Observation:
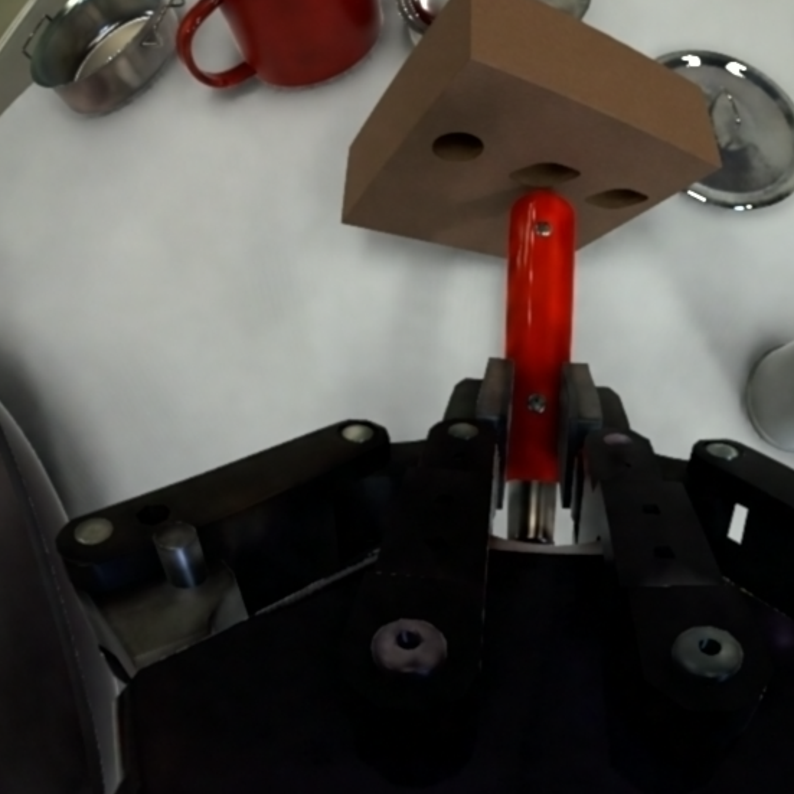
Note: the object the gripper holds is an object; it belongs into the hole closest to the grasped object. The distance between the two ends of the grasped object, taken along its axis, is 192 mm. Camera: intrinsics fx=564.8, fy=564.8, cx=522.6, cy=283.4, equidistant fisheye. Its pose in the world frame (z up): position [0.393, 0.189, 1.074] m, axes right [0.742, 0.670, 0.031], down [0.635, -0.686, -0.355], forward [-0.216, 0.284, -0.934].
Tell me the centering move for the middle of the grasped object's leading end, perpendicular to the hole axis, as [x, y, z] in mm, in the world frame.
[-0.1, -0.1, 8.8]

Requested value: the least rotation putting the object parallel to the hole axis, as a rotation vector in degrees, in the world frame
[4, 4, 6]

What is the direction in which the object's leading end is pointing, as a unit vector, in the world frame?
[-0.63, 0.77, -0.10]

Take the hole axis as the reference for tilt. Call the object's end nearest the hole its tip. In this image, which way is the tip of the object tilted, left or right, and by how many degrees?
Right, 5 degrees

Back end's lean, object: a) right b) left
b

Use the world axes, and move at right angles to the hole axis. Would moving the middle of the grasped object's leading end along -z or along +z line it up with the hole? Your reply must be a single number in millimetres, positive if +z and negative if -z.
8.8

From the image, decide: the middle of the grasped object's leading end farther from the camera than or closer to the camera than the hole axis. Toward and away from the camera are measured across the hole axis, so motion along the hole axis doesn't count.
Farther

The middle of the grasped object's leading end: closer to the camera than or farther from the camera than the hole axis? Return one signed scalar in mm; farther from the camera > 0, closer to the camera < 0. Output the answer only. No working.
8.8

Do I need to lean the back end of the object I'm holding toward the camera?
No.

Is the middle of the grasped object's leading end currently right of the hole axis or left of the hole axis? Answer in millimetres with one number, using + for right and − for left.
-0.8

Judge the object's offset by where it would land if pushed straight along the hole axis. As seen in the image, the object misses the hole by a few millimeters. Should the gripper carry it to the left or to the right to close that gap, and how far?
To the right, 0.8 mm

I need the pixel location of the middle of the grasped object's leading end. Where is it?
(543, 193)

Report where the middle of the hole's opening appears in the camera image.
(544, 174)

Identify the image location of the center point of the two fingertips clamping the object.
(536, 393)

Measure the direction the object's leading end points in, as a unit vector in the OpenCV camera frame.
[0.05, -0.89, 0.45]

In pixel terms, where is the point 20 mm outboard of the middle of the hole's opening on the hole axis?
(549, 235)

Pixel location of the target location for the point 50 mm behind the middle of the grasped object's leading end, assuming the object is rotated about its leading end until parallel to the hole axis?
(554, 352)

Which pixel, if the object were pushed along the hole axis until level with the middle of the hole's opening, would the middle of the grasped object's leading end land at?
(543, 189)
